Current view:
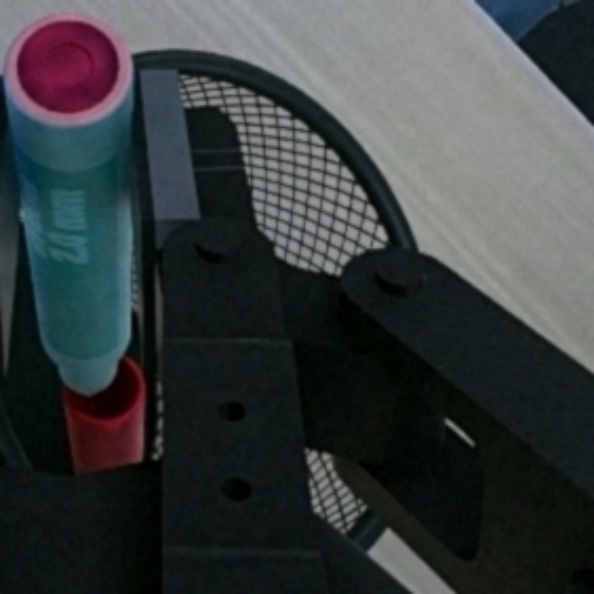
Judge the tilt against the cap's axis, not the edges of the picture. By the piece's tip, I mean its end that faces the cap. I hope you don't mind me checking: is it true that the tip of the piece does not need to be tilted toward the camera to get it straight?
No
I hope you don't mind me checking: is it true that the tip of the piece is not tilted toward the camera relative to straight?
Yes
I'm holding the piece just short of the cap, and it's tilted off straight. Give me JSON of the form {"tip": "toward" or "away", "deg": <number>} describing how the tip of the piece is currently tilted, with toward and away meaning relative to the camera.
{"tip": "away", "deg": 13}
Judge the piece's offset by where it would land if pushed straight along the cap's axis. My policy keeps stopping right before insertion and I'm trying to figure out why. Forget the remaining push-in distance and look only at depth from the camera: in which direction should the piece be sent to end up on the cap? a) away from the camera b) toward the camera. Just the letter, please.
a
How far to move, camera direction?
2.0 mm away from the camera.
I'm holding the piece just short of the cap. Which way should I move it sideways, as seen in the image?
Right.
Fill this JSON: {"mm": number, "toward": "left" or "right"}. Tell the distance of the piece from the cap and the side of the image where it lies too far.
{"mm": 2.8, "toward": "left"}
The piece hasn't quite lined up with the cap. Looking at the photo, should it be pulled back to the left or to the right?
It should be pulled back to the right.
